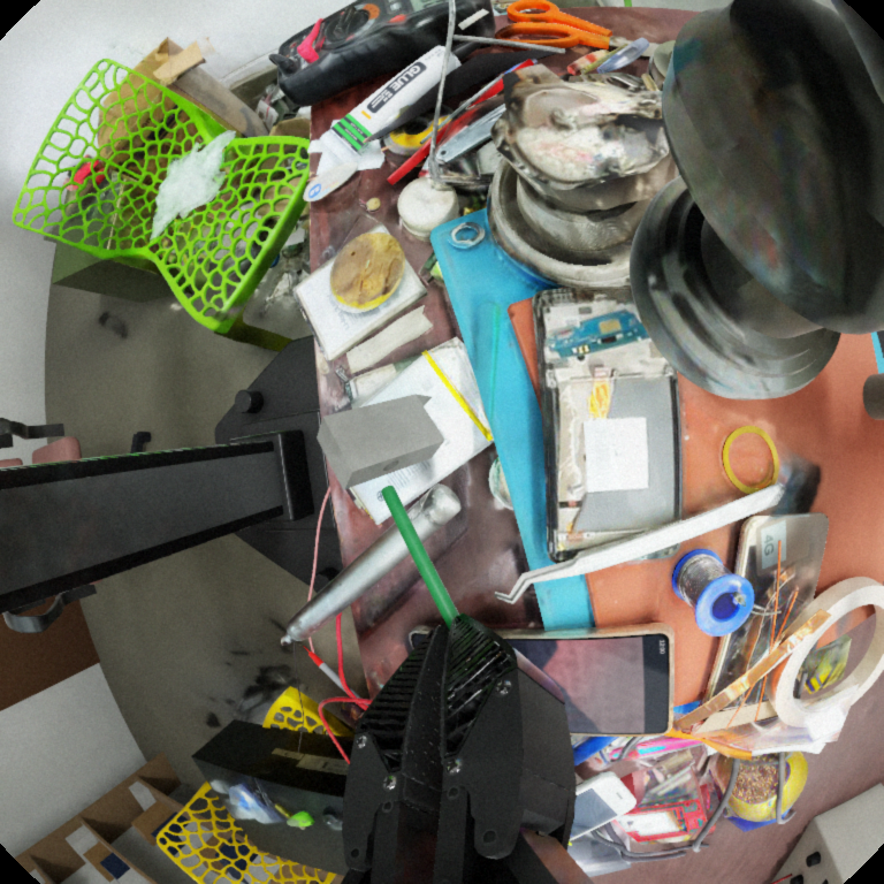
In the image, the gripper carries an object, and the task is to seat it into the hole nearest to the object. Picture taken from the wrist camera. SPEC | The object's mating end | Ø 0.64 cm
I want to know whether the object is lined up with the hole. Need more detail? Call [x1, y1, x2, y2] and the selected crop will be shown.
[320, 430, 440, 550]
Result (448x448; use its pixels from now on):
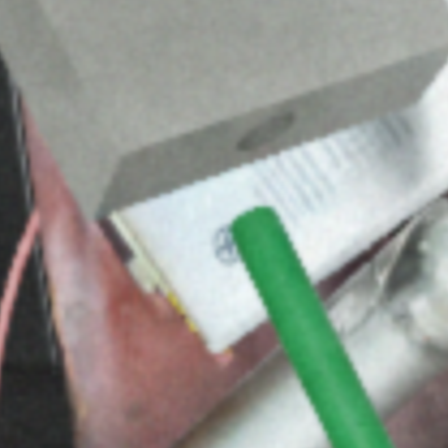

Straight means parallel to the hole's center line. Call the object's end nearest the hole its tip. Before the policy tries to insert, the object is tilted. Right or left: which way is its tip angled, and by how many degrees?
Right, 4 degrees

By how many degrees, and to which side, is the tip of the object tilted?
4° to the right

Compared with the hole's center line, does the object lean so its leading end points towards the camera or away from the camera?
away

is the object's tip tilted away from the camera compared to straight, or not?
yes

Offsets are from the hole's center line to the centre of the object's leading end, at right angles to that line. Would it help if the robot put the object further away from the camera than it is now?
Yes

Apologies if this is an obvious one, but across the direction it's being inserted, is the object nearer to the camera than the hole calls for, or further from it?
nearer

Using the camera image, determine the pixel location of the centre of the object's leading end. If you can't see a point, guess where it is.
[251, 218]

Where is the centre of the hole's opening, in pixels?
[266, 132]

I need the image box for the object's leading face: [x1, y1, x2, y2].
[227, 203, 275, 234]

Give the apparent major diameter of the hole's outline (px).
65 px

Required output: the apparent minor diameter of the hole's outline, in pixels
21 px

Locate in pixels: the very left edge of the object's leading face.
[227, 230]

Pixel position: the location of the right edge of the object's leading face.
[274, 206]

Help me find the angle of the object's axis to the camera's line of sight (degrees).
64°

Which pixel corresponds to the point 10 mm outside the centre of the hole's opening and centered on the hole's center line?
[306, 199]

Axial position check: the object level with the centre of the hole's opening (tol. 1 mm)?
no

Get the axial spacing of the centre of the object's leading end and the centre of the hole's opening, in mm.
9 mm

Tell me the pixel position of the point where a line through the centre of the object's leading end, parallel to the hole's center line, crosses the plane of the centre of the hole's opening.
[214, 154]
